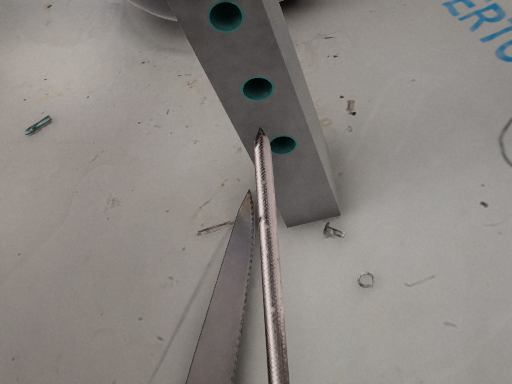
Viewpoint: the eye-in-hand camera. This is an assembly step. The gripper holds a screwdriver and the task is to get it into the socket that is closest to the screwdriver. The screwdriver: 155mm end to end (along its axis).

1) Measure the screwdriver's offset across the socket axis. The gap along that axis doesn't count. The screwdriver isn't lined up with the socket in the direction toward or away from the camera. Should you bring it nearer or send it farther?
Farther
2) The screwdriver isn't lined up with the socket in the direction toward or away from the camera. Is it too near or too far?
Too near
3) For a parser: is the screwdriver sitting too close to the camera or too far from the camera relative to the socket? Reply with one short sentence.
It is too close to the camera.
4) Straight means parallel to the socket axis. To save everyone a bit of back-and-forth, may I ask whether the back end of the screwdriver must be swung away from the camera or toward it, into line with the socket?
Toward
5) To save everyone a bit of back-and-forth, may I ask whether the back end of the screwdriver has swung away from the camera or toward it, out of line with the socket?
Away
